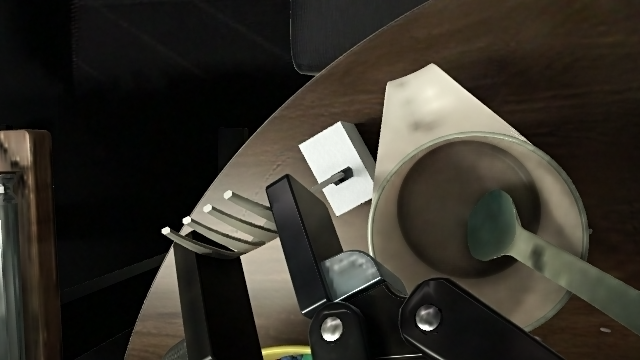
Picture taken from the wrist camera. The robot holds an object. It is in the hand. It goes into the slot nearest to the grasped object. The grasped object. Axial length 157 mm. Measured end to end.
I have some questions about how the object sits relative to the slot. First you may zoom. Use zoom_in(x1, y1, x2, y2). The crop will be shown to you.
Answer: zoom_in(290, 130, 390, 230)
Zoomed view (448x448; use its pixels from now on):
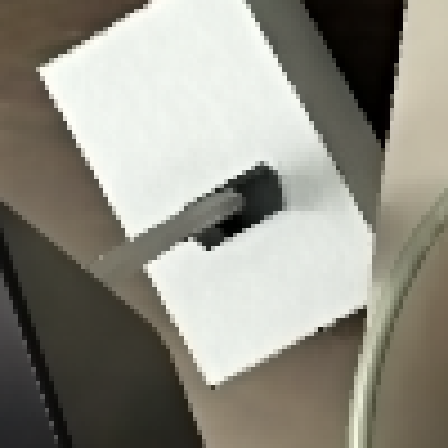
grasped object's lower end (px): (207, 216)
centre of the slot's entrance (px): (234, 207)
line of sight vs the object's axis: 12°

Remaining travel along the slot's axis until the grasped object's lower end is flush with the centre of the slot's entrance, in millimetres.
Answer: Unclear when looking along the axis: roughly 0 to 24 mm. A look from the side would help.
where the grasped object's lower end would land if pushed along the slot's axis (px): (212, 214)

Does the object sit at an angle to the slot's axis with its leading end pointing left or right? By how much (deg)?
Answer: 2° left

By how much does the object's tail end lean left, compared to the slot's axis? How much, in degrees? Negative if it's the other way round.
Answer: -2

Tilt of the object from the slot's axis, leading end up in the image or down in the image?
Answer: up

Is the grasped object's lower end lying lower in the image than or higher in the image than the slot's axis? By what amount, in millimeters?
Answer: 0.9 mm lower

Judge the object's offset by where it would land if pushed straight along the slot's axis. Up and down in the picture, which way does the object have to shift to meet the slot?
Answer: Up

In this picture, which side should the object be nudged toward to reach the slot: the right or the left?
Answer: It should be nudged toward the right.

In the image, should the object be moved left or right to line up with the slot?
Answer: Right
